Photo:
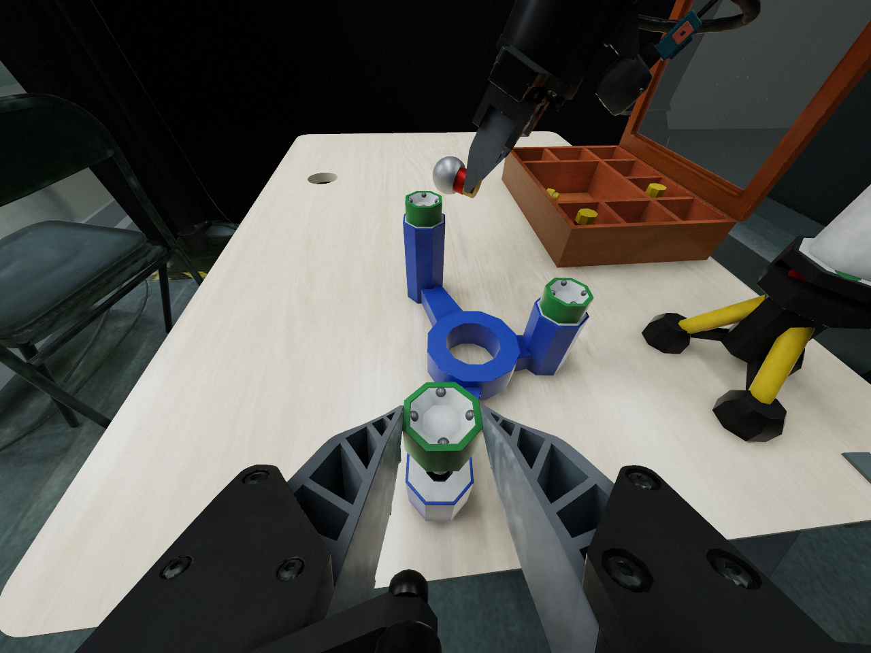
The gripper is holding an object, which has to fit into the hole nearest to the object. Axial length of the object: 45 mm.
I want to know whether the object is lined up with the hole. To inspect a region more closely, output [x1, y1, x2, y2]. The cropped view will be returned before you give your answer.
[390, 410, 500, 520]
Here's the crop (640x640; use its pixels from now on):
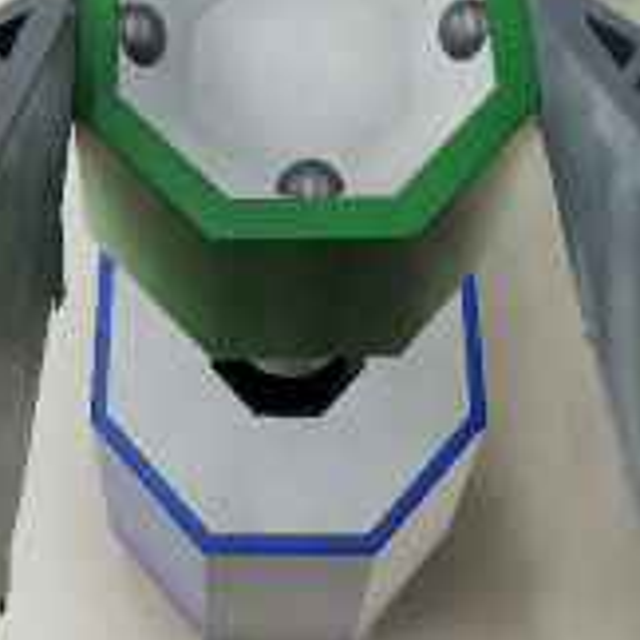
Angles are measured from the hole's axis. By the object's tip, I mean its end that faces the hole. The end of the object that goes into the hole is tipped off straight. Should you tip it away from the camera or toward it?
away
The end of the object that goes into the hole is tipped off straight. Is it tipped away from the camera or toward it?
toward
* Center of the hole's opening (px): (287, 333)
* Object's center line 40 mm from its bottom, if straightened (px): (304, 110)
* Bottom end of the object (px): (288, 317)
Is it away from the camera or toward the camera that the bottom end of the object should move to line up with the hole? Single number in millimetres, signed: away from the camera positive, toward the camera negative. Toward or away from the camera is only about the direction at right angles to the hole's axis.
5
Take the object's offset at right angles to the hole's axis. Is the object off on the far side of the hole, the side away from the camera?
No
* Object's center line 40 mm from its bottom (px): (301, 57)
